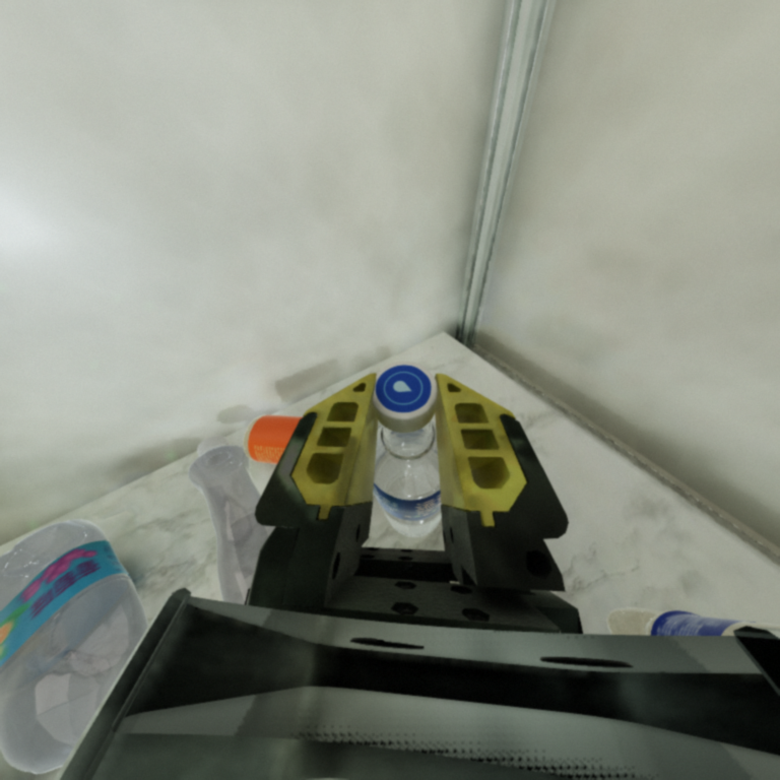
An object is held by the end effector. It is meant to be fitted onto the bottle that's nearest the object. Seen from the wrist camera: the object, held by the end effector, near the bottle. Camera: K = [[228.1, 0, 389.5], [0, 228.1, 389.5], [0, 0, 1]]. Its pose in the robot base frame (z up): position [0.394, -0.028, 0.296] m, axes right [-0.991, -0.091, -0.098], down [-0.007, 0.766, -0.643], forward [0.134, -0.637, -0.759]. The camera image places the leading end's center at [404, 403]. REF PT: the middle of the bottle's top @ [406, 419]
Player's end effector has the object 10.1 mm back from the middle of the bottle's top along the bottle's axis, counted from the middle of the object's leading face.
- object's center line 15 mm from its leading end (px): [403, 387]
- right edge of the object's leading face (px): [435, 400]
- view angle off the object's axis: 27.2°
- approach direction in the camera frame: [0.10, 0.64, 0.76]
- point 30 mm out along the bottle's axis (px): [403, 380]
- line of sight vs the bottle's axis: 32.9°
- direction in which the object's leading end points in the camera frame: [0.09, 0.51, 0.86]
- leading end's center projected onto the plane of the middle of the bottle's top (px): [405, 414]

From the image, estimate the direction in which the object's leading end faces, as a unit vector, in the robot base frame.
[0.02, -0.17, -0.99]

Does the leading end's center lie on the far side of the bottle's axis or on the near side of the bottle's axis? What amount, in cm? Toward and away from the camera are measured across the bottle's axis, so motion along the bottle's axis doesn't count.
far side, 0.27 cm

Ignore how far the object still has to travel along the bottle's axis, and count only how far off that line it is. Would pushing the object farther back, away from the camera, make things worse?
Yes

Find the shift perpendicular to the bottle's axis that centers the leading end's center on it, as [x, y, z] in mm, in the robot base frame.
[-0.7, 2.6, 0.0]

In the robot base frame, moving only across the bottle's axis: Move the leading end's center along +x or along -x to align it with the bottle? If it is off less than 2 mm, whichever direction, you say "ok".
ok

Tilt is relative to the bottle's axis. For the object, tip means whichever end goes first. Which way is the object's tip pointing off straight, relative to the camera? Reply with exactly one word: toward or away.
away

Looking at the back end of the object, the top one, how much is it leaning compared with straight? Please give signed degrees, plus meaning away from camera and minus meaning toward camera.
-9.6°
